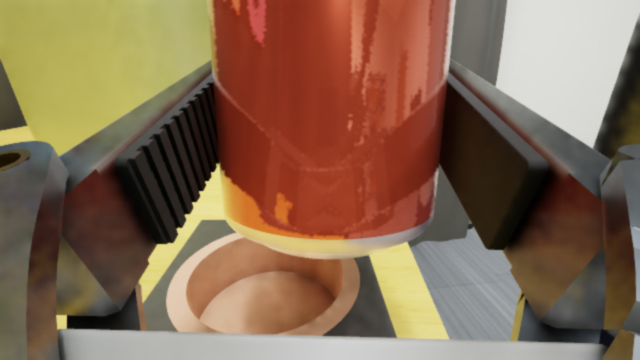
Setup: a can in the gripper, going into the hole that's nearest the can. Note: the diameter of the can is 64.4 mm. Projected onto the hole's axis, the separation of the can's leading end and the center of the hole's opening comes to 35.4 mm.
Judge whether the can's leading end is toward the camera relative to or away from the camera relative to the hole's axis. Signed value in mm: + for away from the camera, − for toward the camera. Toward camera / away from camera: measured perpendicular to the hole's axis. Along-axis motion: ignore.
-23
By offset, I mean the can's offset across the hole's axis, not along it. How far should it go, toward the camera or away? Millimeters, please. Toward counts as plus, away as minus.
-23 mm
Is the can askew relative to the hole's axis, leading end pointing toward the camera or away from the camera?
Toward
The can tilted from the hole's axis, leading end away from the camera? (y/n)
No
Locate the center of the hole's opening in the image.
(268, 271)
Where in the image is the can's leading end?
(327, 224)
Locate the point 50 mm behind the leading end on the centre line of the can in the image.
(329, 62)
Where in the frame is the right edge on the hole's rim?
(342, 267)
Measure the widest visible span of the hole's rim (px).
159 px
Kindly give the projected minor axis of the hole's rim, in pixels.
101 px
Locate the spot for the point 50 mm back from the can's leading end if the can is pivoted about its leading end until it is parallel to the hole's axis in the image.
(330, 60)
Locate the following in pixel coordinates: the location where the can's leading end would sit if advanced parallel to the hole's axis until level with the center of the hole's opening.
(325, 307)
